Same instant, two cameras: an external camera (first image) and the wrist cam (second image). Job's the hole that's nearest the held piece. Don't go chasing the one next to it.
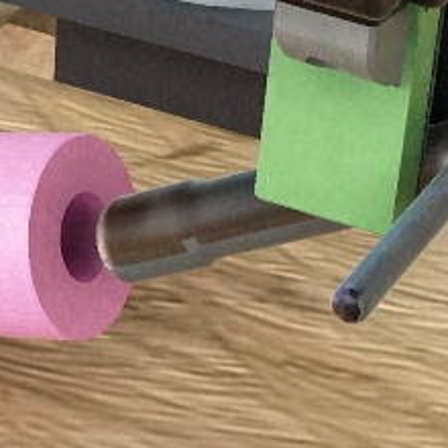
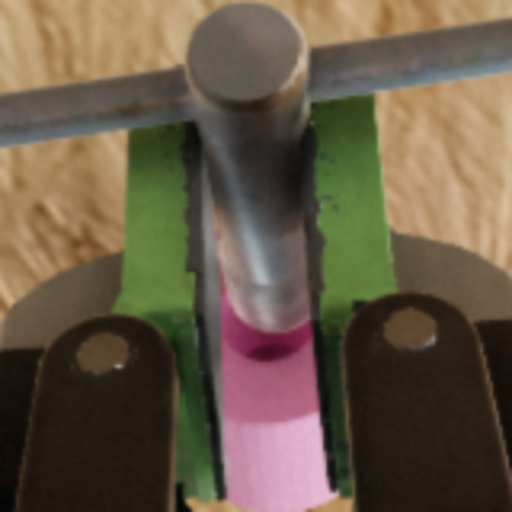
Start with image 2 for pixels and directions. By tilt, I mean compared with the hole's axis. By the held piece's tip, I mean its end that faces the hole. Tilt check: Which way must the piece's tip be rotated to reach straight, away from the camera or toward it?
The tip must be rotated 13° toward the camera.

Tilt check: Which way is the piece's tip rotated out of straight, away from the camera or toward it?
The tip is rotated 13° away from the camera.

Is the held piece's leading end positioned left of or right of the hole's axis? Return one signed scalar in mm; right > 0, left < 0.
+1.7

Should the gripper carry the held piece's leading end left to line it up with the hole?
yes

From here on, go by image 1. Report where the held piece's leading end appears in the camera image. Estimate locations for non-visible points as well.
x=121, y=241

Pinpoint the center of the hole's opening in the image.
x=85, y=237

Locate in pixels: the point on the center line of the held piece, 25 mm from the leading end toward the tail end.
x=242, y=212

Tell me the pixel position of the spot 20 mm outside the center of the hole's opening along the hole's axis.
x=187, y=240

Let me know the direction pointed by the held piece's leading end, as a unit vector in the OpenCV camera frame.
[-0.79, 0.18, 0.59]

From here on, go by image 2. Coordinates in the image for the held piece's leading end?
x=275, y=285

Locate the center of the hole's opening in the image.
x=267, y=313

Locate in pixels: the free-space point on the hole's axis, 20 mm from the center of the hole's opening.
x=258, y=242

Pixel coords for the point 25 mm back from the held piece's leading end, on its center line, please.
x=267, y=227

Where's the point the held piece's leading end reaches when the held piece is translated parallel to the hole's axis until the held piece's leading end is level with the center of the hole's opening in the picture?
x=278, y=313

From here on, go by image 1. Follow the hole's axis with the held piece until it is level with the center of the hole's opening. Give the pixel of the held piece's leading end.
x=80, y=240
